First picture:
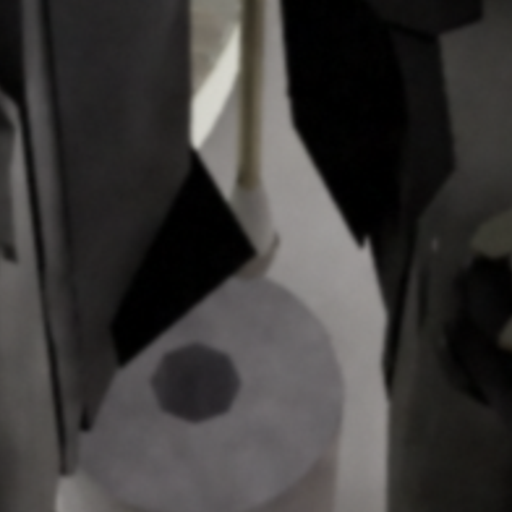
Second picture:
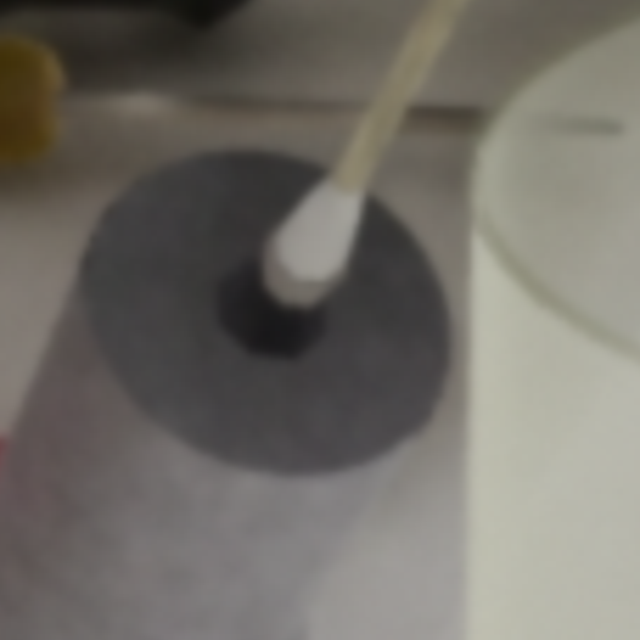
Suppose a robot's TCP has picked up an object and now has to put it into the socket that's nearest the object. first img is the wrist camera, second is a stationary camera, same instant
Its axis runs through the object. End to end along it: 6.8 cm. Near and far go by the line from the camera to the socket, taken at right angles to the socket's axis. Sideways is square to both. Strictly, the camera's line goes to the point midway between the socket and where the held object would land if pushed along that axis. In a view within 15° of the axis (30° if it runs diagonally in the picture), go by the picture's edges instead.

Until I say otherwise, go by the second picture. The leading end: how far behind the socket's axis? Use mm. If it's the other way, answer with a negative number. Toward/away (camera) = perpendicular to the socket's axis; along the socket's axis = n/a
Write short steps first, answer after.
The second picture: leading end at (288, 288), socket at (270, 309)
The first picture: leading end at (246, 269), socket at (195, 382)
Let g be the gap along the axis, d the offset away from the second picture's camera, and s the offset to the right in the second picture
s ≈ 0.5 mm
In the second picture it looks 1.8 mm out along the axis: 0.6 g + 0.8 d = 1.8
In the first picture it looks 10.0 mm out along the axis: 0.52 g - 0.53 d + 0.67 s = 10.0
Solving: g = 11.8 mm, d = -6.6 mm
Answer: -6.6

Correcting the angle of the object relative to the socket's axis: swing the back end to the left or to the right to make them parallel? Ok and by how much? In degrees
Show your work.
Leading end at (288, 288)
30 mm back along its center line: (436, 19)
If it were straight, that would be at (433, 13)
The difference has a component of 4.9 px to the right
At about 16.74 px/mm, that's 4.9 / 16.74 = 0.3 mm
Its back end leans asin(0.3 / 30) = 1° that way, so its leading end points to the left
Answer: Left, 1°

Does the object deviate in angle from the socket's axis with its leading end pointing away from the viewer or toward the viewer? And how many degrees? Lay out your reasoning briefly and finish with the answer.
Leading end at (288, 288)
30 mm back along its center line: (436, 19)
If it were straight, that would be at (433, 13)
The difference has a component of 4.5 px toward the viewer
At about 13.01 px/mm, that's 4.5 / 13.01 = 0.3 mm
Its back end leans asin(0.3 / 30) = 1° that way, so its leading end points away from the viewer
Answer: Away, 1°
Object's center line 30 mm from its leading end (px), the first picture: (251, 48)
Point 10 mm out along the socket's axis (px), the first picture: (194, 323)
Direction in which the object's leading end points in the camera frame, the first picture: [0.01, 0.72, 0.70]
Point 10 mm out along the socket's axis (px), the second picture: (311, 231)
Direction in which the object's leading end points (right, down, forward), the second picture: [-0.19, 0.36, 0.91]
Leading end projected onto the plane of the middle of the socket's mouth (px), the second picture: (241, 379)
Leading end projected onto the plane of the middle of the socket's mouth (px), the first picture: (245, 340)

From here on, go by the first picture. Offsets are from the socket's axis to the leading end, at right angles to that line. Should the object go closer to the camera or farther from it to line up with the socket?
Closer
